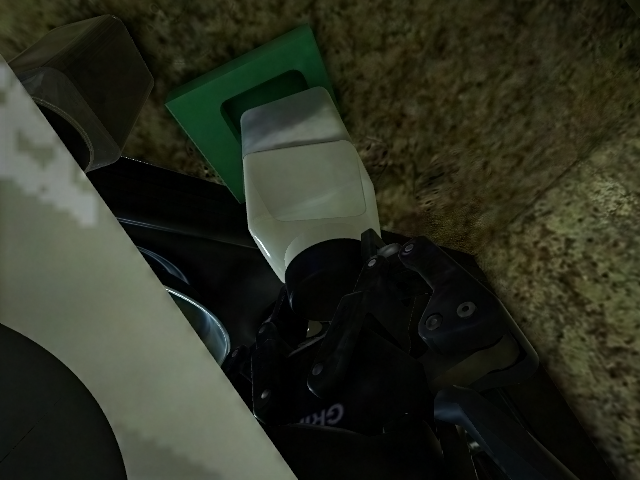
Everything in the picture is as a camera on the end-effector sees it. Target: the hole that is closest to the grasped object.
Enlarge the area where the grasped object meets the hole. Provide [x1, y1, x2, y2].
[120, 20, 440, 340]
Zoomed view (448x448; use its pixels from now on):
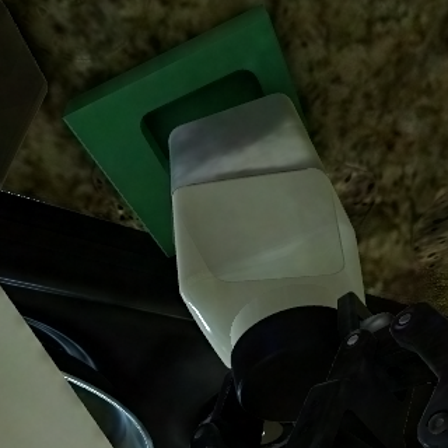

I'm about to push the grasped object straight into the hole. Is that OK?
Not yet. Tilt the grasped object's back end 3° nearer to the camera, pivoting on its leading end. Twist it 7° anticlockwise, as seen from its back end. Shift the grasped object 12.9 mm to the left and 5.0 mm nearer to the camera. Then slide it straight in.

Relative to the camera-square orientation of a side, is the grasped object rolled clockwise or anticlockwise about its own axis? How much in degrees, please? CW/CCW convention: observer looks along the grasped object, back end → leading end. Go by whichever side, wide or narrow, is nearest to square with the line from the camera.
anticlockwise, 3°
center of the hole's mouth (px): [219, 148]
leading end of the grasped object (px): [243, 162]
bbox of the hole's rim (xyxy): [131, 62, 296, 217]
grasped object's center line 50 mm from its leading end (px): [257, 210]
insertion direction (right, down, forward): [-0.16, -0.70, 0.69]
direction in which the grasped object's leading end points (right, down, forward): [-0.20, -0.73, 0.65]
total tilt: 4°
